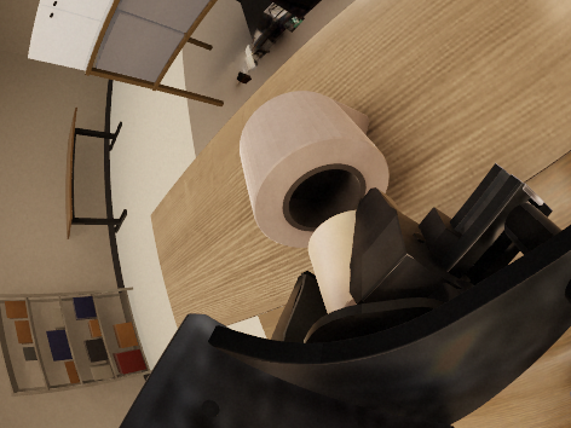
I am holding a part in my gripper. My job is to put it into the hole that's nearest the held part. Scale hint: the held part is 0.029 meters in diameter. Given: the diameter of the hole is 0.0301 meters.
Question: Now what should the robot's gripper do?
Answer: Tilt the part's rear end 3 degrees right and 6 degrees farther from the camera, pivoting on its leading end. Shift the part 2.4 mm closer to the camera. Then slide it straight in.
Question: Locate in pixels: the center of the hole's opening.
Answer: (325, 200)
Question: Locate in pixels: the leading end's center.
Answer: (347, 240)
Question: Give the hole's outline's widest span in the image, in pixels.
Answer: 76
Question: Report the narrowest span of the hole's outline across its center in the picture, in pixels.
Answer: 52
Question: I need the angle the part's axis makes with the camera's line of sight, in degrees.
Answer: 50
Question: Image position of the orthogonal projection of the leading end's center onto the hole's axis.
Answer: (345, 237)
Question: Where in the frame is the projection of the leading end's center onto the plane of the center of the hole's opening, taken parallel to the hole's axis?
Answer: (327, 204)
